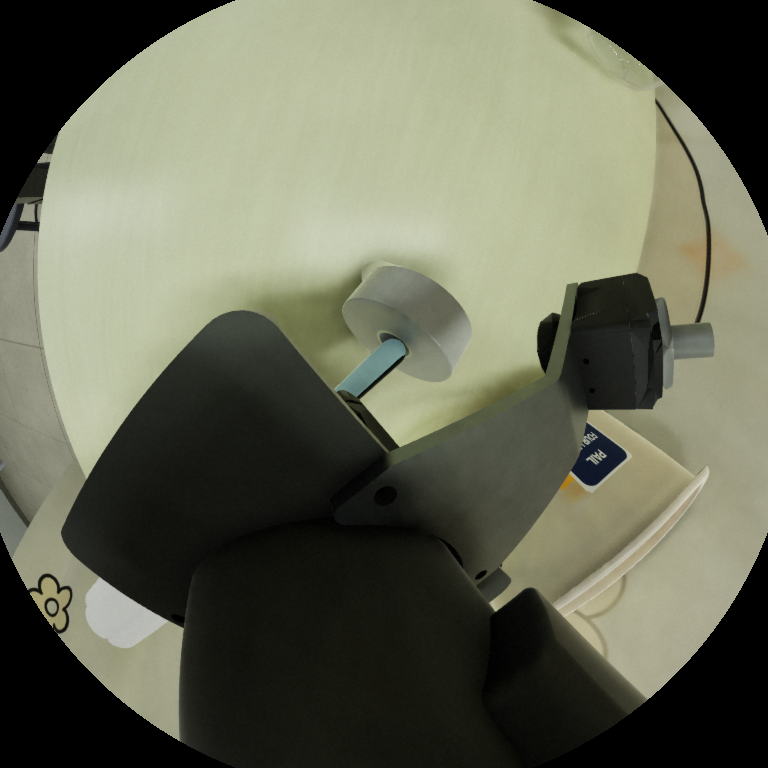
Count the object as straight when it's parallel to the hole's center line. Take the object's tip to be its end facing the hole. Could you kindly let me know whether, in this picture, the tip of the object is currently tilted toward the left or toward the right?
The tip is tilted toward the right.

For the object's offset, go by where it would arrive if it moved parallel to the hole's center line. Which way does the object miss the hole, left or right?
right

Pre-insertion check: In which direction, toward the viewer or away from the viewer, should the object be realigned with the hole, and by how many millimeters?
Away from the viewer, 9.3 mm
